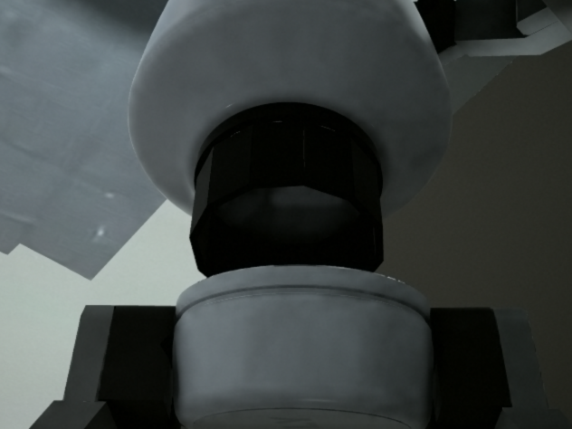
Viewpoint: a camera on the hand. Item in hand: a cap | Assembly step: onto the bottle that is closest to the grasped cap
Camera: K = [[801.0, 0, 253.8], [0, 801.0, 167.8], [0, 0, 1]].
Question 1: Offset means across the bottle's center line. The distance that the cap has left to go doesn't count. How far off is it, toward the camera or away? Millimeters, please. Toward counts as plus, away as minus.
+2.7 mm
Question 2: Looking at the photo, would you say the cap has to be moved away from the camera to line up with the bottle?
Yes
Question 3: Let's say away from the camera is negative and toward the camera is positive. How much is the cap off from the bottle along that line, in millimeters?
+2.7 mm
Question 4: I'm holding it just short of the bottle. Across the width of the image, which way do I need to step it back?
To the left.
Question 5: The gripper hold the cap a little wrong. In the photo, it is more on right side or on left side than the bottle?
Right side
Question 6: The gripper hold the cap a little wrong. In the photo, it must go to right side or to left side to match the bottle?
Left side
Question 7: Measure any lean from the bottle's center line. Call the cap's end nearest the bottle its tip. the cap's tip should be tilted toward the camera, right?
no
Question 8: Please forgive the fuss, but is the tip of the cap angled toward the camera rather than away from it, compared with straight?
Yes
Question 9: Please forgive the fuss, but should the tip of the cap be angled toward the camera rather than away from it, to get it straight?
No
